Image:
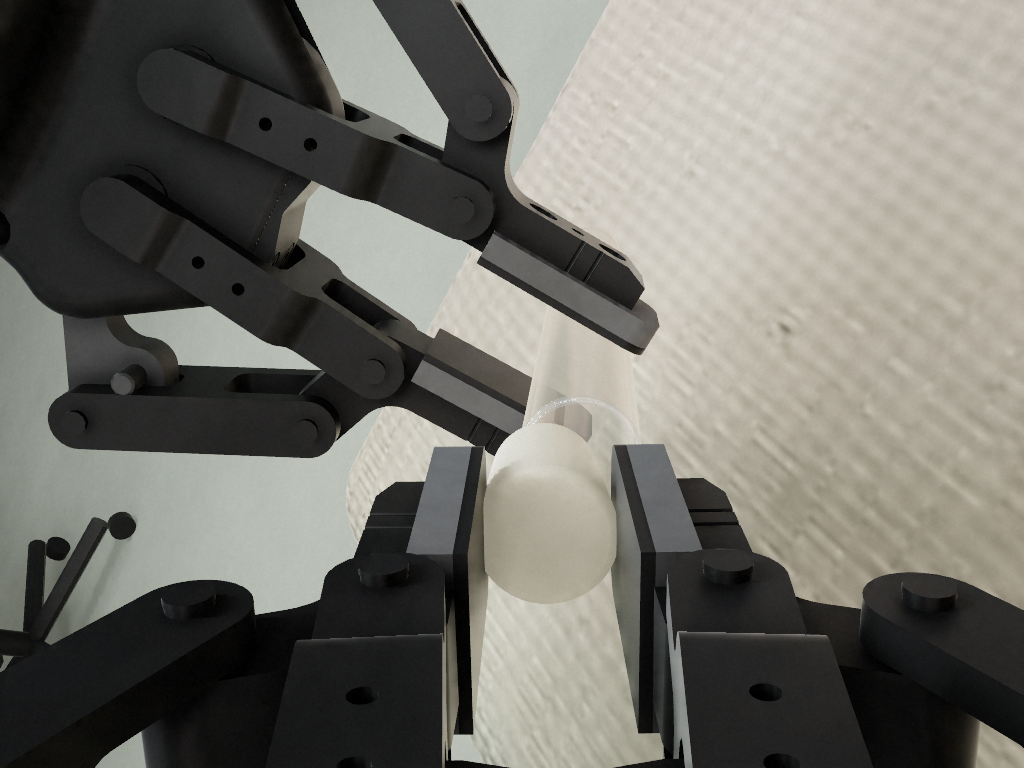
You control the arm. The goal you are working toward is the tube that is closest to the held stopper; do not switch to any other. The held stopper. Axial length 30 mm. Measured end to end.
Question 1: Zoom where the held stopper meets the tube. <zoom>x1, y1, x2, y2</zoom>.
<zoom>440, 340, 750, 650</zoom>
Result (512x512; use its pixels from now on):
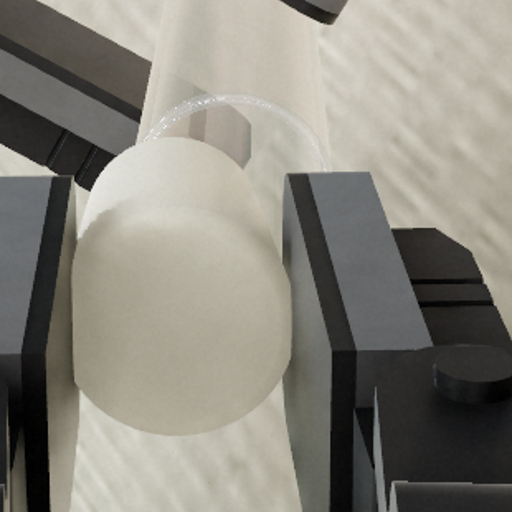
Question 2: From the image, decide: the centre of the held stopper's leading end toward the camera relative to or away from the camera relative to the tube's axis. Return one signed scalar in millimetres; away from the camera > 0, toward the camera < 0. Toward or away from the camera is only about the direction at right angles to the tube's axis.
0.5
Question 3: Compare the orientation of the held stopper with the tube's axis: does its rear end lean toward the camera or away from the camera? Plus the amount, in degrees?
toward, 3°
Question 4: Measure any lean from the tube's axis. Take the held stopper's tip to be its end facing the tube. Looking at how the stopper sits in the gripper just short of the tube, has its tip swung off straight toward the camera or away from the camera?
Its tip has swung 3° away from the camera.
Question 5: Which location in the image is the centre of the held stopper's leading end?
(172, 217)
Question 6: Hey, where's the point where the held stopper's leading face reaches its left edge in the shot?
(85, 210)
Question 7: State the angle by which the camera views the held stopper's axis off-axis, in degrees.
17°
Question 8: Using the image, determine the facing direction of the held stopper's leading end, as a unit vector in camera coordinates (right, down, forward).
[0.01, -0.22, 0.98]
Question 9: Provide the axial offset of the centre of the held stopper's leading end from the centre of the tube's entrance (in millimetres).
7.0 mm
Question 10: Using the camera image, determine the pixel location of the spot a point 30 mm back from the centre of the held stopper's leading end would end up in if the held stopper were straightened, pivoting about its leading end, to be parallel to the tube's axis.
(154, 345)
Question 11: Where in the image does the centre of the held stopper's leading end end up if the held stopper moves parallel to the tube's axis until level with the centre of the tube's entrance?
(175, 193)
